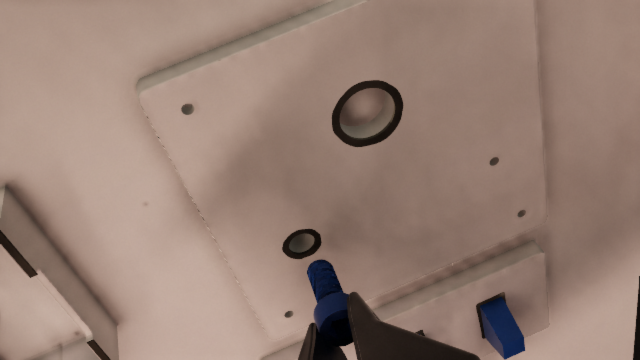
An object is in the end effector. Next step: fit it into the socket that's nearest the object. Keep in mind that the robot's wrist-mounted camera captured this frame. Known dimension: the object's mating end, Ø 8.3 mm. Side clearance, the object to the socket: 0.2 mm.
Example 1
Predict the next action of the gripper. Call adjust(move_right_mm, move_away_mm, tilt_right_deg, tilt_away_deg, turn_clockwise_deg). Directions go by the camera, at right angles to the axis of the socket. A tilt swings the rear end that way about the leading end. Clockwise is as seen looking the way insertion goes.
adjust(-2.0, -1.8, 1, 10, 0)
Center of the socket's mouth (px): (302, 244)
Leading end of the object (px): (320, 270)
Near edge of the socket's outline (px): (298, 234)
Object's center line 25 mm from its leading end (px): (340, 320)
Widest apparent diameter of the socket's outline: 27 px
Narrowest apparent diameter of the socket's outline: 20 px
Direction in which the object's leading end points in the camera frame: [-0.22, -0.44, 0.87]
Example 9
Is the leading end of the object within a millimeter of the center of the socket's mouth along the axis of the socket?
No
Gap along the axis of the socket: 12.0 mm
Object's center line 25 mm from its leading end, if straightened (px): (345, 330)
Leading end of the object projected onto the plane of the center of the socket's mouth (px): (309, 245)
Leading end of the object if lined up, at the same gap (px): (312, 269)
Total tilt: 10.1 degrees
